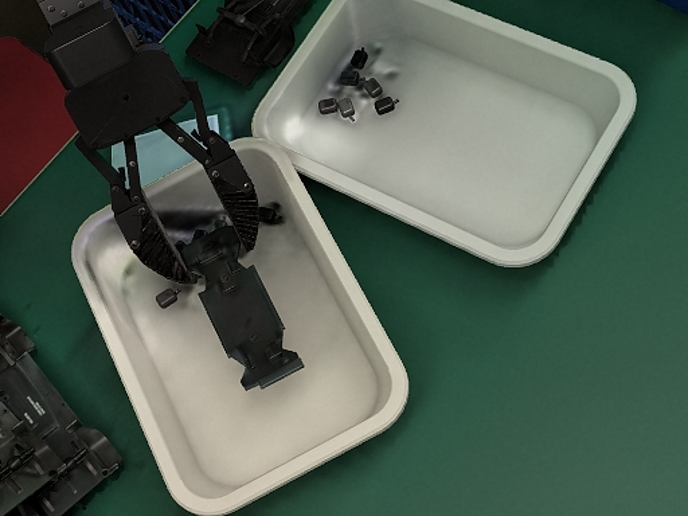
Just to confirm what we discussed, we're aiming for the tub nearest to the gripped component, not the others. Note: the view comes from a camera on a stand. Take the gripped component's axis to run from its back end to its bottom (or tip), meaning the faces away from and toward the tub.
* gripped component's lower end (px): [239, 307]
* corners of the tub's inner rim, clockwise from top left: [73, 234], [261, 135], [405, 399], [193, 513]
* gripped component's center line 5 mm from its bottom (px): [238, 305]
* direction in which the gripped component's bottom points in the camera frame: [0.19, 0.43, 0.88]
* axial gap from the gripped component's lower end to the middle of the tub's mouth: 8.9 mm
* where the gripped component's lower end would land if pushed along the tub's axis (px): [242, 312]
